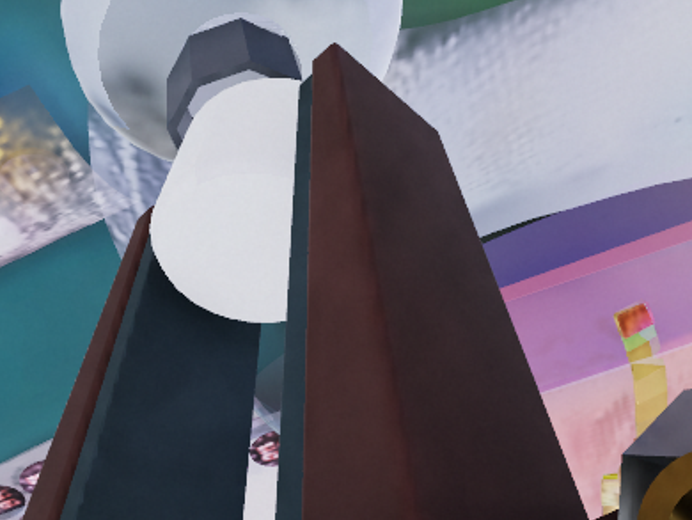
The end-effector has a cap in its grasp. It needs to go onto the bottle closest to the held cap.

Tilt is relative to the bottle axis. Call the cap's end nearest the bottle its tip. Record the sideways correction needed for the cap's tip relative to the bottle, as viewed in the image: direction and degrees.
Left, 11.3°
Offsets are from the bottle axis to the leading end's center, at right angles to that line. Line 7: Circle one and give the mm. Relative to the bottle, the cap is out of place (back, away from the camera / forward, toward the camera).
Back, away from the camera, 2 mm
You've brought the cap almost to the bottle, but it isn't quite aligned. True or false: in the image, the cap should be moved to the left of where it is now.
True
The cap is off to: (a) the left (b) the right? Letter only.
b
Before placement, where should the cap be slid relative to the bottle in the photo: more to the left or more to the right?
It should be slid more to the left.
